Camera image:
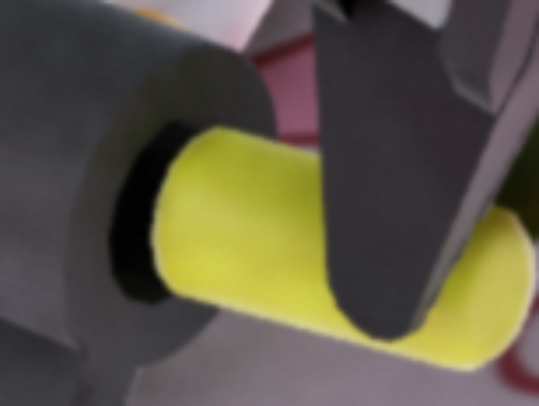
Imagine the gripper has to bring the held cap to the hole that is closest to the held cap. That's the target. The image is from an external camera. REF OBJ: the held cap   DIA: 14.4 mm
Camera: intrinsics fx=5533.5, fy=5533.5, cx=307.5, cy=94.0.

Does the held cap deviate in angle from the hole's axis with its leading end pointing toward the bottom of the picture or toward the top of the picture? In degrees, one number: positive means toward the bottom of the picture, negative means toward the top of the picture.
5

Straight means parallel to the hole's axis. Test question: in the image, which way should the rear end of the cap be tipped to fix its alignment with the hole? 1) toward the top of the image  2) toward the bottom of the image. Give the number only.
2

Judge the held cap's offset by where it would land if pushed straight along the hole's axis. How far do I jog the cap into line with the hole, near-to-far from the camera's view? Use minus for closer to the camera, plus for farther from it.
+4.4 mm

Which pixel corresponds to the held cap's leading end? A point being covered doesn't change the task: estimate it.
(204, 211)

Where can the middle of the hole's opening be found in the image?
(173, 209)

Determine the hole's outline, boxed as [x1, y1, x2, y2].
[108, 113, 236, 304]

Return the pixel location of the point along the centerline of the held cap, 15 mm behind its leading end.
(354, 253)

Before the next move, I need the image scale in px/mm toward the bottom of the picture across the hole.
12.1

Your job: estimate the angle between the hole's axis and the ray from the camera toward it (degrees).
56

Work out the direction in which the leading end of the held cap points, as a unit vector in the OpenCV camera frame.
[-0.81, -0.21, 0.55]

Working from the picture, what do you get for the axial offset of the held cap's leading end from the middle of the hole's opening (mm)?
5.9

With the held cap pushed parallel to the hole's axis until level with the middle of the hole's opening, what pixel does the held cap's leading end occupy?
(149, 189)

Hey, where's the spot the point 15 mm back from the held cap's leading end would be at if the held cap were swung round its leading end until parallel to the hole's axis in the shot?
(348, 269)
